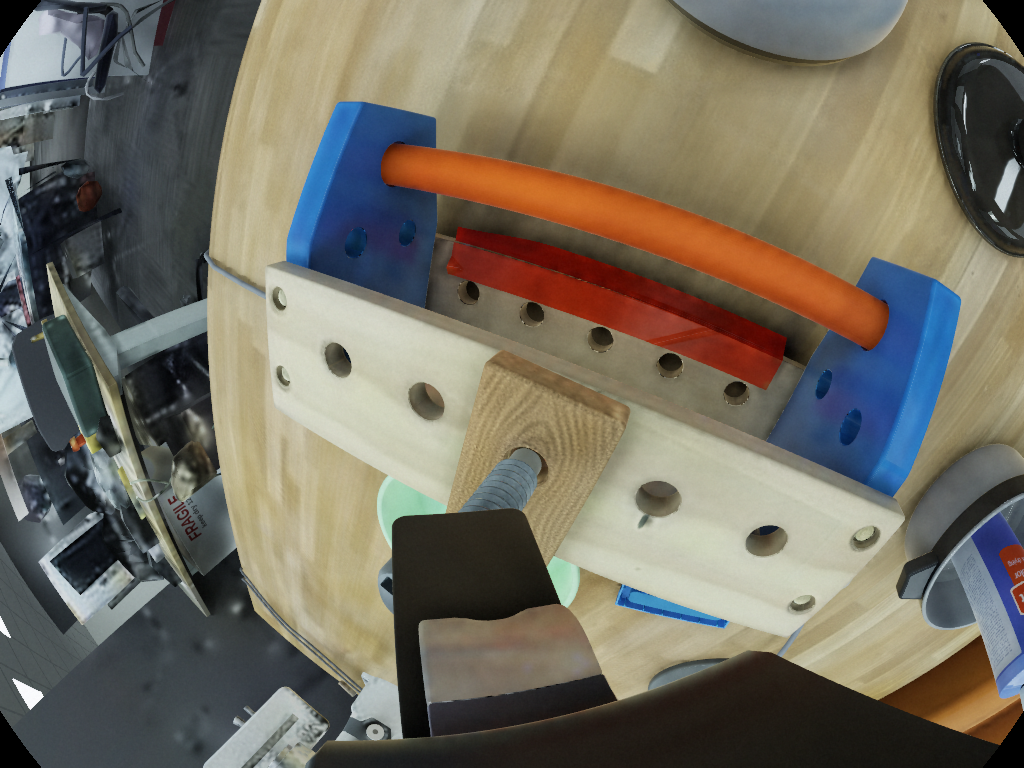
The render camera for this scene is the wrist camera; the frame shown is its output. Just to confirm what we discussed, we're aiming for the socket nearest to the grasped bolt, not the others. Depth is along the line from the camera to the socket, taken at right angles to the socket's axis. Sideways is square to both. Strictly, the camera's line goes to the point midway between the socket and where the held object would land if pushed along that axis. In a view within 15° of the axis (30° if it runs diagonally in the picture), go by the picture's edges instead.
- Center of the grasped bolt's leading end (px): (527, 461)
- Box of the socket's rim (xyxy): [504, 447, 547, 486]
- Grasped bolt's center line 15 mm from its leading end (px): (504, 493)
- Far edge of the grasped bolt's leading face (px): (520, 471)
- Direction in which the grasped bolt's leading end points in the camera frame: [0.37, -0.34, 0.86]
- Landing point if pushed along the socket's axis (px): (536, 446)
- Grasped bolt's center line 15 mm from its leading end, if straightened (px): (504, 496)

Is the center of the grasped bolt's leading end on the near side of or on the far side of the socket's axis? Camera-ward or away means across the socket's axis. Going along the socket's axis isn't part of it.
Near side

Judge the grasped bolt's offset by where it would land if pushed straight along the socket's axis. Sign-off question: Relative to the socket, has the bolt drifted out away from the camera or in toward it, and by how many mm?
In toward the camera, 9 mm

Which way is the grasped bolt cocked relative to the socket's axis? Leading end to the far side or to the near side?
Far side
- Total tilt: 3°
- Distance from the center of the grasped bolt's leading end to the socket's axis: 9 mm
